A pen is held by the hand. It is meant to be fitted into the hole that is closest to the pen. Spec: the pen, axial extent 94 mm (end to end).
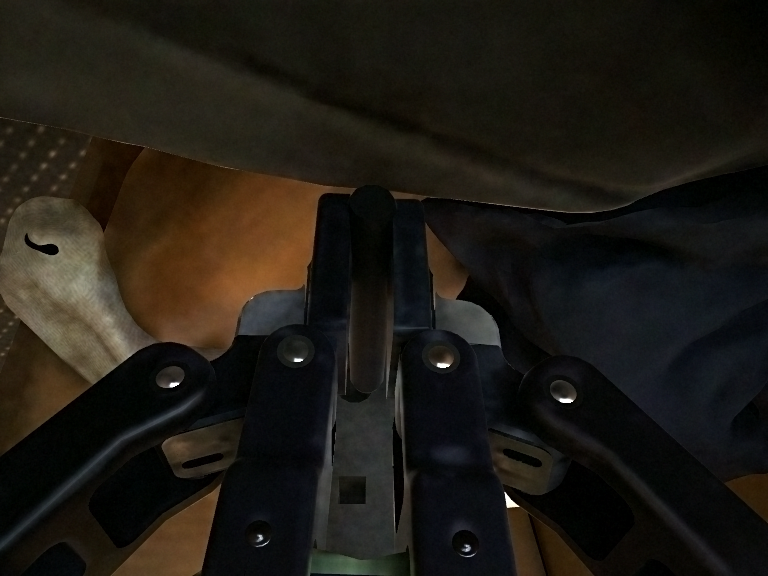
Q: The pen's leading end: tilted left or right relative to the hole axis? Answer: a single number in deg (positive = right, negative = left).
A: 0.4
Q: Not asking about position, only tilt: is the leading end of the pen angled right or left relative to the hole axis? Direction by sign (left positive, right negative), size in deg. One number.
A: -0.4
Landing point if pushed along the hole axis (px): (366, 393)
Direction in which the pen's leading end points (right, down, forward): [-0.04, 0.51, 0.86]
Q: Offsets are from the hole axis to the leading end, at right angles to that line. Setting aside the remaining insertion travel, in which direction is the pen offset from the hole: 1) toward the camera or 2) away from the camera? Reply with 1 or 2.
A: 1
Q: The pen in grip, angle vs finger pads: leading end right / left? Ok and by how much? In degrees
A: Right, 0.4°
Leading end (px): (366, 380)
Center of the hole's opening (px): (354, 386)
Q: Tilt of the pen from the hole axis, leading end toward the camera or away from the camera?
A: Away
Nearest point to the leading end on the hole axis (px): (354, 373)
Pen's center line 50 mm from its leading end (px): (369, 308)
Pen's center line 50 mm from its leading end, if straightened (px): (370, 288)
